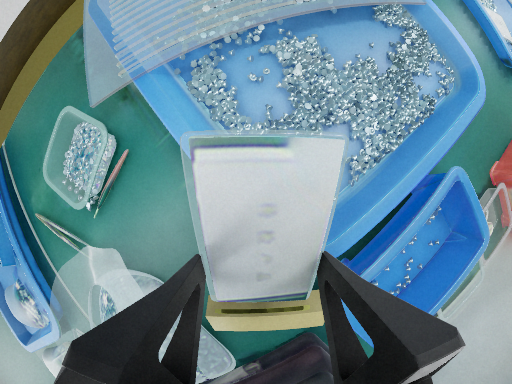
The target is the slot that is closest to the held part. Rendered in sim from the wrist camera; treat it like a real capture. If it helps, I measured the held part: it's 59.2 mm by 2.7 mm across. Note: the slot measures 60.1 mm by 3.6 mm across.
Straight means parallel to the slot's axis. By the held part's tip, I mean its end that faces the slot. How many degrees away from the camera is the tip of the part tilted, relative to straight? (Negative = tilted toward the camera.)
-2°
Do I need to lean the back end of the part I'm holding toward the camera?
Yes.
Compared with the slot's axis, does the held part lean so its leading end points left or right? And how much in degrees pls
Left, 5°
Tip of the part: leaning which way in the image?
Left
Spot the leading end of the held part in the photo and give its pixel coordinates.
[260, 301]
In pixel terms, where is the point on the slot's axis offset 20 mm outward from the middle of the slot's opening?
[260, 298]
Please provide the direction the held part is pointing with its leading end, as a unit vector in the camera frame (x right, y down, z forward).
[-0.01, 0.85, 0.53]
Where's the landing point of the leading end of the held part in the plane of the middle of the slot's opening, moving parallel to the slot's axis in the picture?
[263, 319]
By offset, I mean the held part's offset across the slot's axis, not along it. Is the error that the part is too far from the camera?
No
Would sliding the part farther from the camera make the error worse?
No
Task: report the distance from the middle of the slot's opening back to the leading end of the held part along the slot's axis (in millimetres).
29 mm
